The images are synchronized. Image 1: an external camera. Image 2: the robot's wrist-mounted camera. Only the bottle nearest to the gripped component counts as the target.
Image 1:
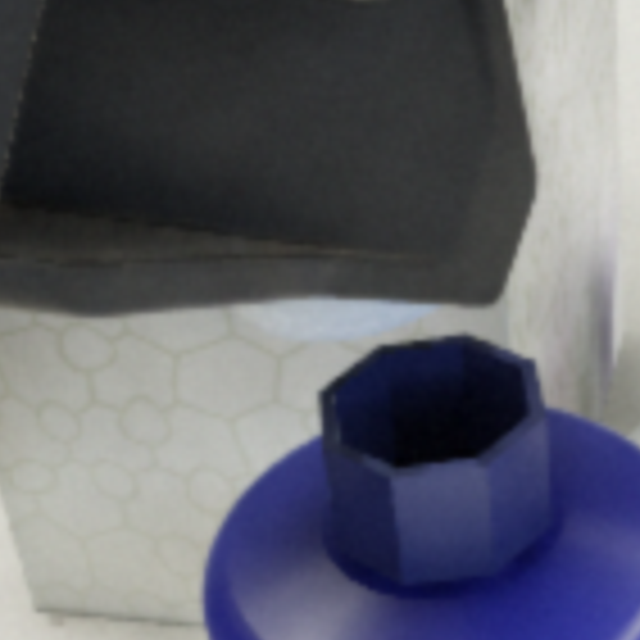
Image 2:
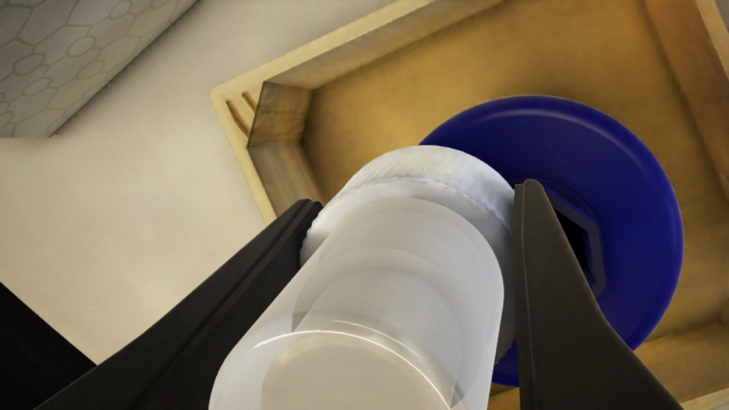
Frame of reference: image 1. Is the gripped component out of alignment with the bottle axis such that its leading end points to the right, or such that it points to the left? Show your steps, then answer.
Leading end at (365, 245)
10 mm back along its center line: (338, 159)
If it were straight, that would be at (354, 151)
The difference has a component of 16.9 px to the left
At about 10.97 px/mm, that's 16.9 / 10.97 = 1.5 mm
Its tail end leans asin(1.5 / 10) = 9° that way, so its leading end points to the right
Answer: right
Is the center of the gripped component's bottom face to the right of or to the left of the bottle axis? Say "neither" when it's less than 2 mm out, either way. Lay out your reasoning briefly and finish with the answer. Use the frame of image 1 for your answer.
Leading end at (365, 245), bottle at (429, 403)
Gap along the axis ≈ 9.3 mm
Pushed straight on, it lands at (375, 325)
Its miss has a component of 45.4 px to the left
Scale that way ≈ 10.48 px/mm
Offset = 45.4 / 10.48 = 4.3 mm
Answer: left
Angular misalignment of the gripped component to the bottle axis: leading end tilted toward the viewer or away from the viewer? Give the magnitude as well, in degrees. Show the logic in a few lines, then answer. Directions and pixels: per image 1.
If it were straight, the gripped component would be seen about 58° from end-on
It's seen about 55° from end-on
Its tail end leans 58 - 55 = 3° toward the viewer, so its leading end points away from the viewer
Answer: away, 3 deg
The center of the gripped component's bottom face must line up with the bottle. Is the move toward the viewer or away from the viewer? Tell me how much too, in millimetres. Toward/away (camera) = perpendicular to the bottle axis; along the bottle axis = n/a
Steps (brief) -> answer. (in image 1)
Leading end at (365, 245), bottle at (429, 403)
Gap along the axis ≈ 9.3 mm
Pushed straight on, it lands at (375, 325)
Its miss has a component of 83.7 px away from the viewer
Scale that way ≈ 6.13 px/mm
Offset = 83.7 / 6.13 = 13.7 mm
Answer: toward, 13.7 mm
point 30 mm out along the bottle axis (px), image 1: (401, 112)
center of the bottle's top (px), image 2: (529, 266)
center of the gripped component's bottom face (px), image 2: (428, 245)
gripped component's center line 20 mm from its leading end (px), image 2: (402, 299)
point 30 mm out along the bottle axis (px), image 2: (534, 315)
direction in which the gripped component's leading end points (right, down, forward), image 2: [0.22, -0.26, 0.94]
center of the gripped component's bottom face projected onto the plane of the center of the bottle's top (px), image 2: (434, 235)
